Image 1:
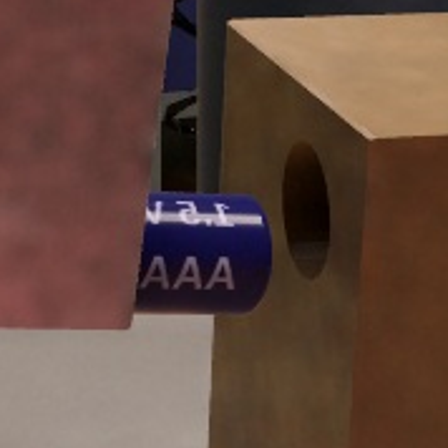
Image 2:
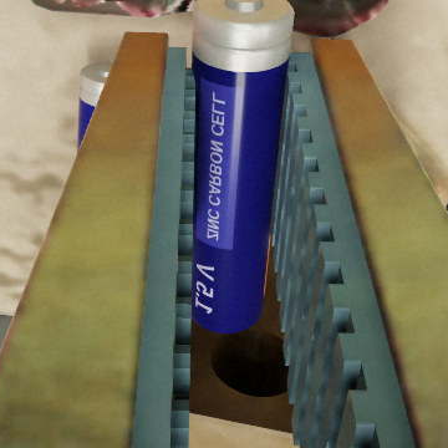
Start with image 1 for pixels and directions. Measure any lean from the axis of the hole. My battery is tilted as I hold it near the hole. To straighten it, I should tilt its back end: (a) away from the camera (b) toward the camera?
a

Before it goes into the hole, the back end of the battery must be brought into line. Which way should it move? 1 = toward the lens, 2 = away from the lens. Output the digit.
2

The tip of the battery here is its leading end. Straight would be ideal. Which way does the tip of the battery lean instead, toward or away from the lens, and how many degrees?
Away from the lens, 7°

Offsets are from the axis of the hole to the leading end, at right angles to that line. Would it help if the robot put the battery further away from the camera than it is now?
Yes

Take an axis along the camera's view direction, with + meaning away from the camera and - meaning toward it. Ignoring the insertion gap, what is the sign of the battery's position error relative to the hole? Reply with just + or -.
-

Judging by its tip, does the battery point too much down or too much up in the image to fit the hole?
down

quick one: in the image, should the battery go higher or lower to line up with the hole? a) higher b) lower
a

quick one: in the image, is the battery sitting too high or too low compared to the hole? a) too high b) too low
b

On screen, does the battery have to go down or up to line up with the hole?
Up
